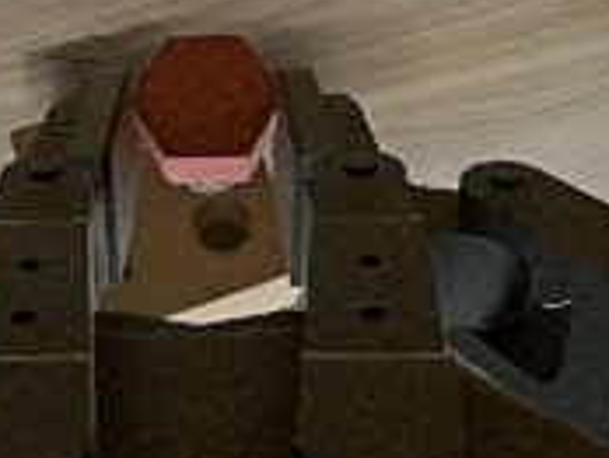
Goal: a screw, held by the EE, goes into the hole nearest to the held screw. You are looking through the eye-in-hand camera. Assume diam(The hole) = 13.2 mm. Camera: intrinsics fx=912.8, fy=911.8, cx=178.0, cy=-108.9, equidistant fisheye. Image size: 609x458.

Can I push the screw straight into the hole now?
No. Move the screw 2 mm right and 4 mm toward the camera. Then slide it straight in.
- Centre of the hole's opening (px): [221, 224]
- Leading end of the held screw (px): [209, 165]
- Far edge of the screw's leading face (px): [209, 136]
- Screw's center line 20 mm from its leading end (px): [207, 126]
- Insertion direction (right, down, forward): [0.04, 0.59, 0.80]
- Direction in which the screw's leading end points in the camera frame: [0.05, 0.60, 0.80]
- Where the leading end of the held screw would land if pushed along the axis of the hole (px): [210, 209]
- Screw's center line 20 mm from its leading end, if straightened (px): [209, 127]
